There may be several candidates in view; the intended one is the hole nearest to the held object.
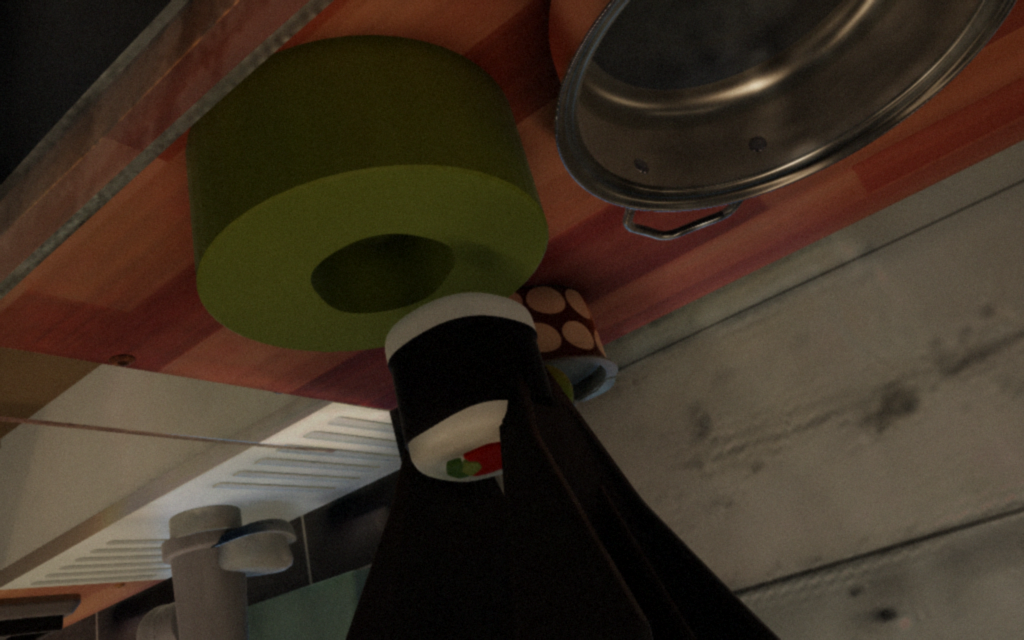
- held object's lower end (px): (454, 331)
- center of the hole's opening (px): (382, 276)
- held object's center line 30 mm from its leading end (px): (484, 454)
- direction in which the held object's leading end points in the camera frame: [-0.24, -0.84, 0.49]
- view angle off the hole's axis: 61 degrees
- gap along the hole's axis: 20.0 mm
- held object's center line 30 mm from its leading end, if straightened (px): (484, 458)
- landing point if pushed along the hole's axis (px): (436, 257)
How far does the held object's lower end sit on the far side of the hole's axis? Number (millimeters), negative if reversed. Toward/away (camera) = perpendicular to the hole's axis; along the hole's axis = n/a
-3.8
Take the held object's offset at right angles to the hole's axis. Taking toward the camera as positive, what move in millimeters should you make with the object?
-3.8 mm
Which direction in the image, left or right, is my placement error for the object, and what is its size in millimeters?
Right, 13.4 mm
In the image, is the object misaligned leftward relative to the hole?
No
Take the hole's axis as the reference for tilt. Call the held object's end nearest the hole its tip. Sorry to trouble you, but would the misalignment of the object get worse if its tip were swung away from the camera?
Yes
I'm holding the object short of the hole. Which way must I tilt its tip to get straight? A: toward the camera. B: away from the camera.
A
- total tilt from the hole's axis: 5 degrees
